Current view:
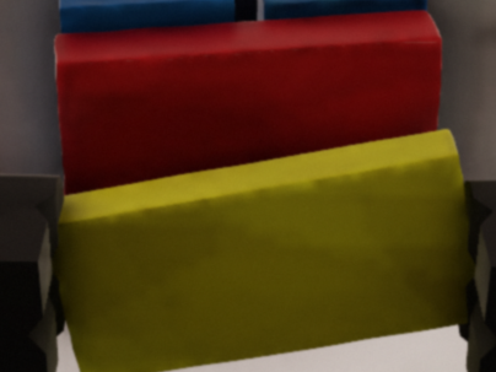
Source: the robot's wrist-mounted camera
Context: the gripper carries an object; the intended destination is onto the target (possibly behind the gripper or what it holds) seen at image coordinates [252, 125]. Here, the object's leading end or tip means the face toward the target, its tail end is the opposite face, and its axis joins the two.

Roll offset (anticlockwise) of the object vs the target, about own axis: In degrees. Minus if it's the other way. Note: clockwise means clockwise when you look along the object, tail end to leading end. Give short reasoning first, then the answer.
Across its leading end, its midline runs from [69, 275] to [463, 209]
Matched to the target, that would run from [64, 245] to [465, 241]
So it's rolled about 10° anticlockwise
Final answer: 10

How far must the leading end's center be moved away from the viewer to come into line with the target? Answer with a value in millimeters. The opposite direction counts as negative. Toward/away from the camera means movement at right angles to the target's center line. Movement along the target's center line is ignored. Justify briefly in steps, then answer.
Leading end at [264, 243], target at [252, 125]
Gap along the axis ≈ 12.0 mm
Pushed straight on, it lands at [249, 181]
Its miss has a component of 53.2 px away from the viewer
Scale that way ≈ 7.37 px/mm
Offset = 53.2 / 7.37 = 7.2 mm
Final answer: -7.2

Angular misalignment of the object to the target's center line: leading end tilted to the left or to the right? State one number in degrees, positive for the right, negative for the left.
6

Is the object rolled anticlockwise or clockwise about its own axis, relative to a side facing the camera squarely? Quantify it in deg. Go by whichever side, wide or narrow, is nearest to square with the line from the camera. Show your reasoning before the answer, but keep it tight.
Across its leading end, its midline runs from [69, 275] to [463, 209]
Square to the camera, that would run from [64, 244] to [465, 241]
So it's rolled about 10° anticlockwise
Final answer: anticlockwise, 10°

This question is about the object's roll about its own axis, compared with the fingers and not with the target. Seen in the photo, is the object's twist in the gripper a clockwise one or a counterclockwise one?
It's a counterclockwise twist.

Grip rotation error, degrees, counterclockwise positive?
+11°

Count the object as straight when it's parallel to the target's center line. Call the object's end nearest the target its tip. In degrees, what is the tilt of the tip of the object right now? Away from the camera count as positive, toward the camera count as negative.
+10°

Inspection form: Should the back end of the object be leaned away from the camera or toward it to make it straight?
The back end should be leaned 10° away from the camera.

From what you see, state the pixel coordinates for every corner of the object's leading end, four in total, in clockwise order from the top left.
[48, 197], [450, 127], [476, 288], [89, 351]

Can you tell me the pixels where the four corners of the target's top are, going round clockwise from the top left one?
[52, 62], [446, 35], [436, 184], [64, 213]

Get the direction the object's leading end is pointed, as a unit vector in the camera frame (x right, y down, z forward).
[0.02, -0.33, 0.94]

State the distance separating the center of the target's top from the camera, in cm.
15.6 cm

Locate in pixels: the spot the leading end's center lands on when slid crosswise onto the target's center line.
[267, 185]

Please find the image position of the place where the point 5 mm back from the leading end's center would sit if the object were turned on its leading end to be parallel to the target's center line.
[270, 271]

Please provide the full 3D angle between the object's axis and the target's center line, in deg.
11°
